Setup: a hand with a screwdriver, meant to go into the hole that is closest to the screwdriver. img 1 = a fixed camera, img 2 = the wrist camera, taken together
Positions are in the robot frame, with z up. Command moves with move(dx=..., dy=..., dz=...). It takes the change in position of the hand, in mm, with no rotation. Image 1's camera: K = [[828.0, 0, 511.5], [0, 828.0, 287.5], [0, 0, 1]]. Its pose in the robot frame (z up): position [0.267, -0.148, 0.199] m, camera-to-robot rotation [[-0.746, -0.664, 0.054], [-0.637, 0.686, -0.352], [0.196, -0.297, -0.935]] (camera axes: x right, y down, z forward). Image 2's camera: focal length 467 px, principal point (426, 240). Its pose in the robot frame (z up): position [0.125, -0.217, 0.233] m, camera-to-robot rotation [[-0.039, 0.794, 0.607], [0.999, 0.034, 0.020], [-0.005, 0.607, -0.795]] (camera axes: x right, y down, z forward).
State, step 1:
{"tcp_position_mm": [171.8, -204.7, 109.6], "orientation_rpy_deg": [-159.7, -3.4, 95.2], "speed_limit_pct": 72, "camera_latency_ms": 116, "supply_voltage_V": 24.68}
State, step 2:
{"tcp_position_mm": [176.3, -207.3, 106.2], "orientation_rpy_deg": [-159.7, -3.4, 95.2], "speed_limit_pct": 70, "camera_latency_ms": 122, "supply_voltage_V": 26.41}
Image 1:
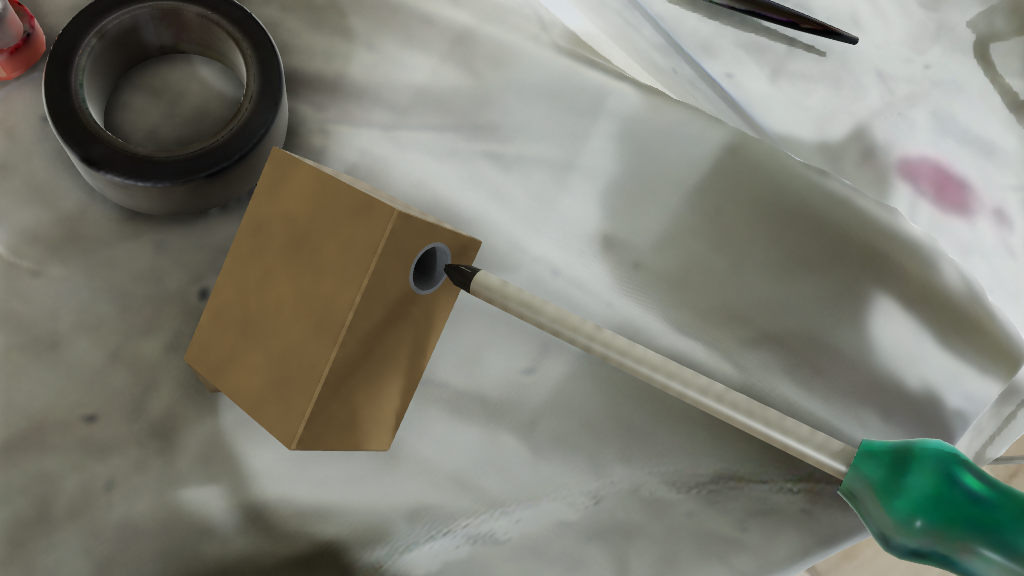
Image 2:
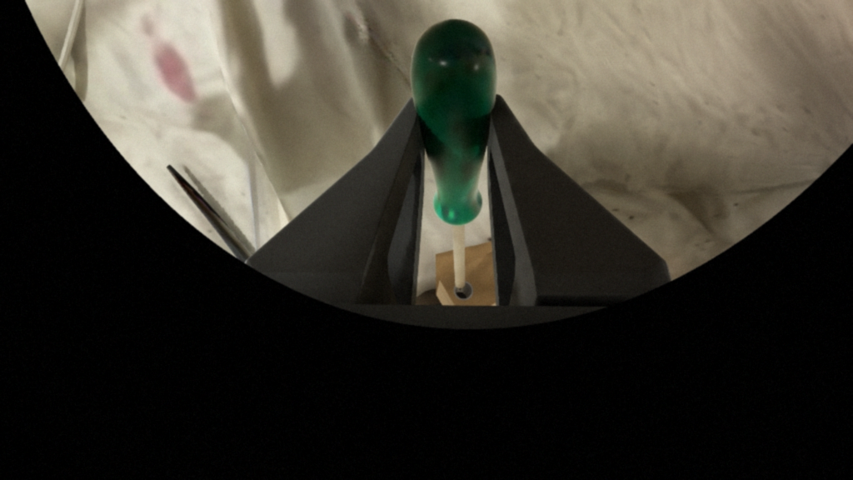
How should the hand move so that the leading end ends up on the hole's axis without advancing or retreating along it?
move(dx=0.1, dy=1.8, dz=0.2)
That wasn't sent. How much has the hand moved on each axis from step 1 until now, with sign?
[4.5, -2.6, -3.4]
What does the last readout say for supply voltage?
26.41 V
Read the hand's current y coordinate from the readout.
-207.3 mm
